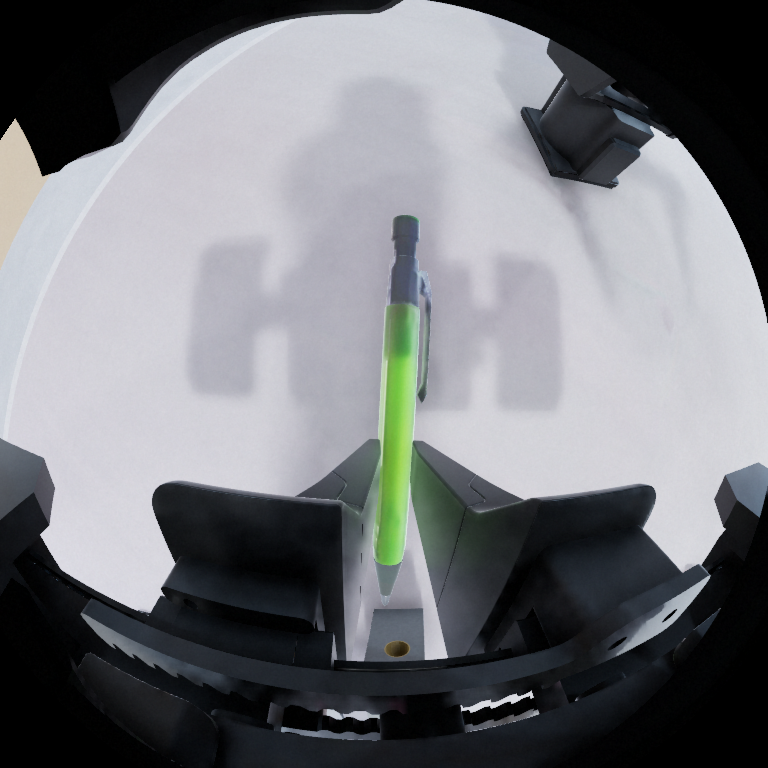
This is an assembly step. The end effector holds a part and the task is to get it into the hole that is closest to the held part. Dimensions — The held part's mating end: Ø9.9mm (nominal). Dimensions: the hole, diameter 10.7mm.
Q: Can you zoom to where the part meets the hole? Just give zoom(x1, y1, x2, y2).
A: zoom(320, 550, 460, 690)
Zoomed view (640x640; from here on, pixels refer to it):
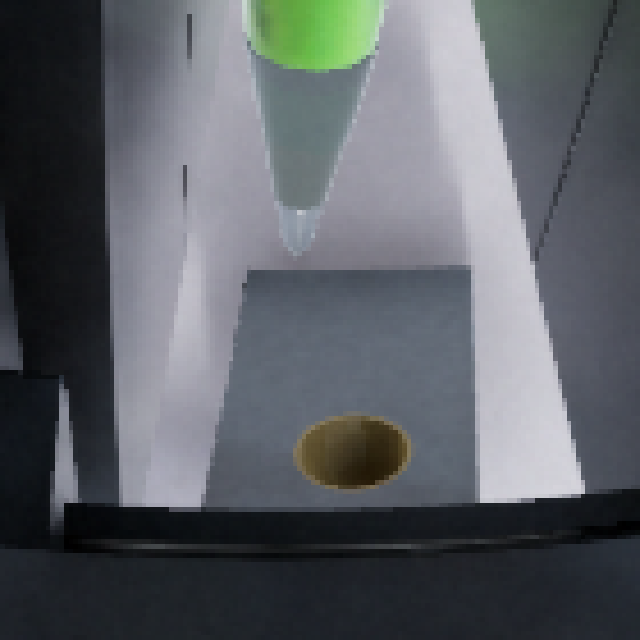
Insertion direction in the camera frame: [0.06, 1.00, -0.03]
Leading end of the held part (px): (295, 258)
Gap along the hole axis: 26.6 mm
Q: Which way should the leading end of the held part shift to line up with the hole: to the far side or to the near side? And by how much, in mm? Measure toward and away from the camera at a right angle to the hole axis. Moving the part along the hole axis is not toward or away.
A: 2.0 mm to the near side
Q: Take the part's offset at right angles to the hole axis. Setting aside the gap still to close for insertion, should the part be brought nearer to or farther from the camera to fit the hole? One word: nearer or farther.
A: nearer
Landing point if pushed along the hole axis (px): (312, 441)
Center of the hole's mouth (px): (353, 451)
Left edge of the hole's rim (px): (298, 455)
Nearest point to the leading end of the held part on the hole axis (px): (340, 267)
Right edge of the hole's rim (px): (407, 446)
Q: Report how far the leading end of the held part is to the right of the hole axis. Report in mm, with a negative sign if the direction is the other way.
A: -4.0
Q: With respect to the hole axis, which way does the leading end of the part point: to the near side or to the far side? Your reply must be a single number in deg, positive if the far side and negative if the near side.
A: 2
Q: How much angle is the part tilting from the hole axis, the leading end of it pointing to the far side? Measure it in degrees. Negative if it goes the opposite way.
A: 2
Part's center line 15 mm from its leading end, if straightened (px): (285, 134)
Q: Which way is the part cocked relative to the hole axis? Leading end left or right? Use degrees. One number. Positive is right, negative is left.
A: -6
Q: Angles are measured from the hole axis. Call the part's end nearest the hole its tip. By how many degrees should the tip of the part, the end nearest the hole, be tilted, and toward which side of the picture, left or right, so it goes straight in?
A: 6° to the right
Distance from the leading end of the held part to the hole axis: 4.4 mm
